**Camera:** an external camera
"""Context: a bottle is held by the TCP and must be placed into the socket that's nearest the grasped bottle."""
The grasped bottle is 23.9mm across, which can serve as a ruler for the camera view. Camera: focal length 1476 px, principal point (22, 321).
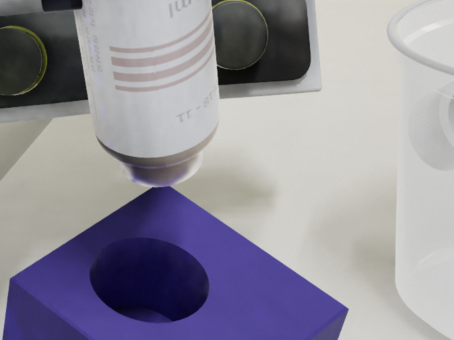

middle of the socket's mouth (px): (149, 279)
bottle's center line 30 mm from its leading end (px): (145, 31)
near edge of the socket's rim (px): (140, 321)
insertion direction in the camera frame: [-0.10, 0.69, 0.72]
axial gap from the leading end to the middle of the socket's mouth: 28.3 mm
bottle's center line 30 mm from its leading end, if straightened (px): (188, 29)
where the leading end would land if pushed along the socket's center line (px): (139, 264)
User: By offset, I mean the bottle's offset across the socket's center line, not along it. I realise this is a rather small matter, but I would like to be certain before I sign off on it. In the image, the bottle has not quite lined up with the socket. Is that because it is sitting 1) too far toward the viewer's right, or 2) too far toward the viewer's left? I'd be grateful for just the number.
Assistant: 2
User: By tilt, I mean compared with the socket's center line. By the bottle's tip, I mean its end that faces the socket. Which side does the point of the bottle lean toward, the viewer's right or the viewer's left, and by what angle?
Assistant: The viewer's right, 14°
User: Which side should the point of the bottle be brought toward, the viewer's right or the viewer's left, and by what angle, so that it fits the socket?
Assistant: The viewer's left, 14°
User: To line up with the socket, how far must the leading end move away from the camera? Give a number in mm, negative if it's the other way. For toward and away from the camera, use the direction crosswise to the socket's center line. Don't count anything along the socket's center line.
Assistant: -3.6
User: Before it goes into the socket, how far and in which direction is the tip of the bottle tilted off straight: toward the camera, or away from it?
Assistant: 4° away from the camera
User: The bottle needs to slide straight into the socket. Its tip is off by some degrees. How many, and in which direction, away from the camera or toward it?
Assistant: 4 degrees, away from the camera.
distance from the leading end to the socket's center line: 4.5 mm
